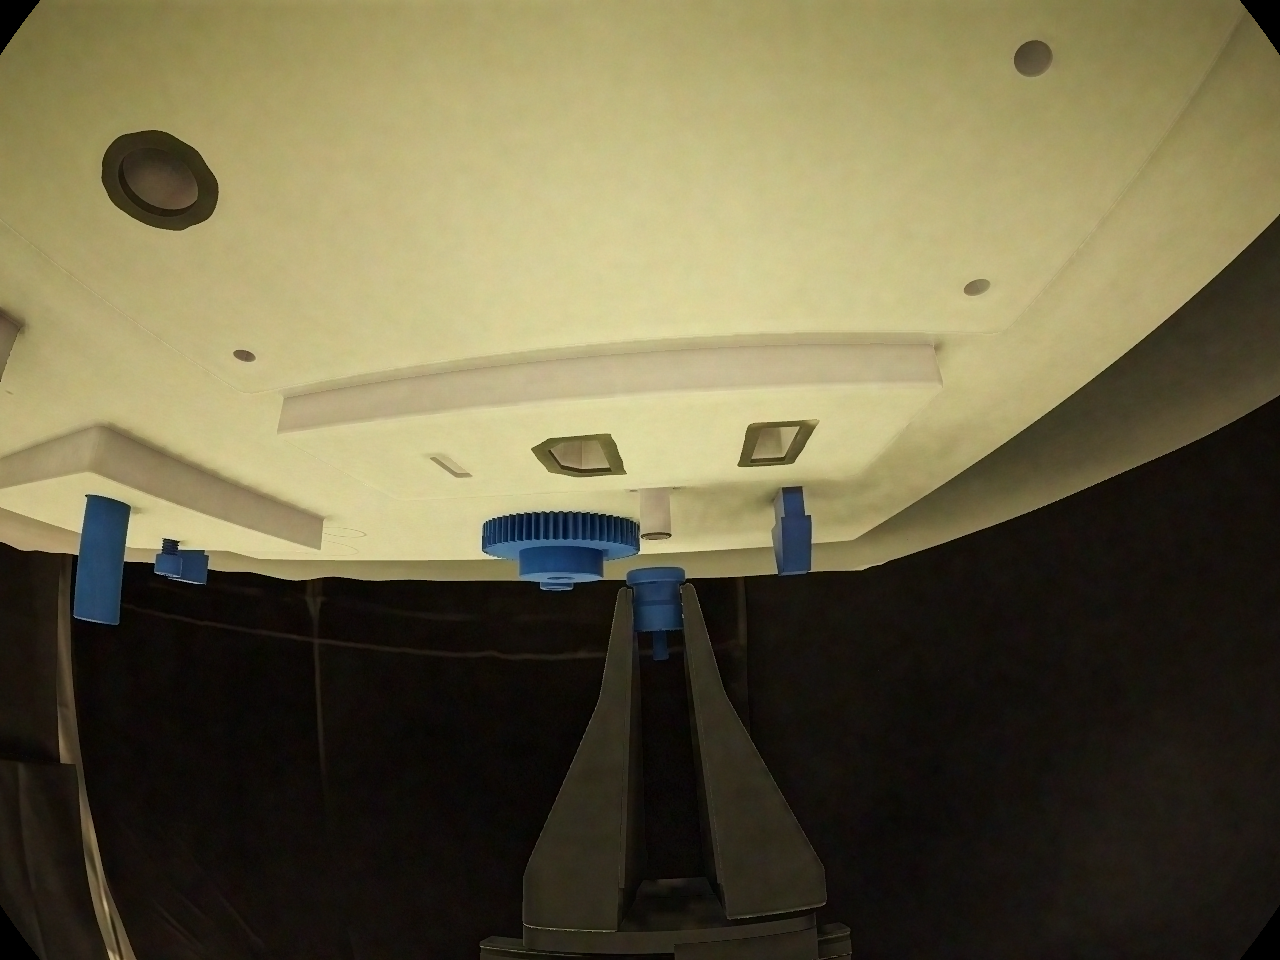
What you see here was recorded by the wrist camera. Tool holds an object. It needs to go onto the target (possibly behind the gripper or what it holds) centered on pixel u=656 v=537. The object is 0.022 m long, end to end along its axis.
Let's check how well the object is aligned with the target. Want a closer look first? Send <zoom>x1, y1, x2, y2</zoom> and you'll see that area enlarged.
<zoom>530, 470, 740, 680</zoom>
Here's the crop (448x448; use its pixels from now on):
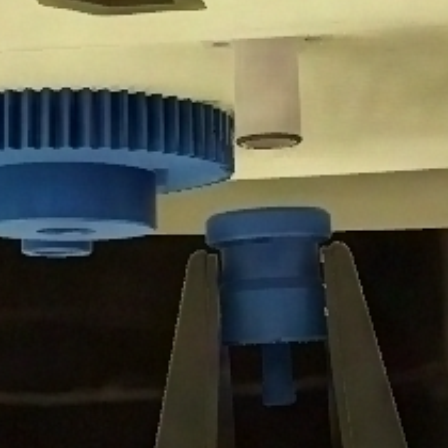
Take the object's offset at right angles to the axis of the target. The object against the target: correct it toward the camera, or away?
away
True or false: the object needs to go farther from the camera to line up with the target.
True
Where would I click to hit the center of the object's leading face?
(267, 214)
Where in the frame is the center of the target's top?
(269, 143)
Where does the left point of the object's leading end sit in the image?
(205, 218)
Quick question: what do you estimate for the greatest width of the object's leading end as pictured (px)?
125
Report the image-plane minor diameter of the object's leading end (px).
16
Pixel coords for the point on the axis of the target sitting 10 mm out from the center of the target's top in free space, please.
(272, 222)
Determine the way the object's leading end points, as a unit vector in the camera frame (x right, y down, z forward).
[-0.05, -0.95, 0.30]
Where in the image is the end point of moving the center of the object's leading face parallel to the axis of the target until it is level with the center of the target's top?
(264, 133)
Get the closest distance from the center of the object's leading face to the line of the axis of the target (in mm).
7
